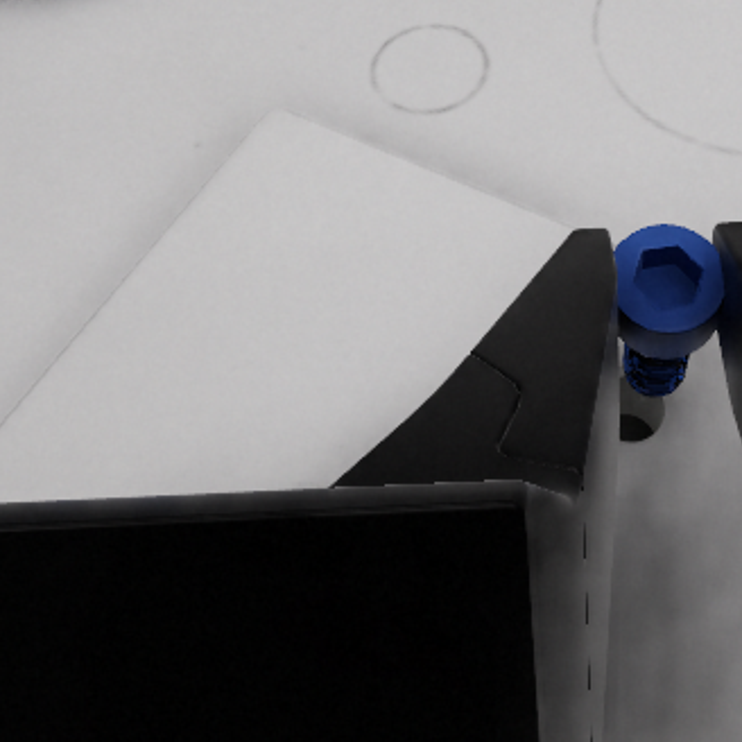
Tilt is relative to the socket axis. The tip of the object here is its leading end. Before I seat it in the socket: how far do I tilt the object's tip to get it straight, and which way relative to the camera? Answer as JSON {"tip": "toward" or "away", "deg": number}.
{"tip": "toward", "deg": 4}
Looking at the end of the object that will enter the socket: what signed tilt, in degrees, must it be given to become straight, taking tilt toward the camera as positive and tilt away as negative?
4°
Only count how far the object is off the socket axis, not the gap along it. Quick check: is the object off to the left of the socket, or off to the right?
It's off to the right.
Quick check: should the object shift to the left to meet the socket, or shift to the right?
It should shift to the left.
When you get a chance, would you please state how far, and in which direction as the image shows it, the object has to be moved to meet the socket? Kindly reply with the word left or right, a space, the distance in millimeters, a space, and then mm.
left 2 mm
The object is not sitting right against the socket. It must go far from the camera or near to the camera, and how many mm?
Near to the camera, by 4 mm.
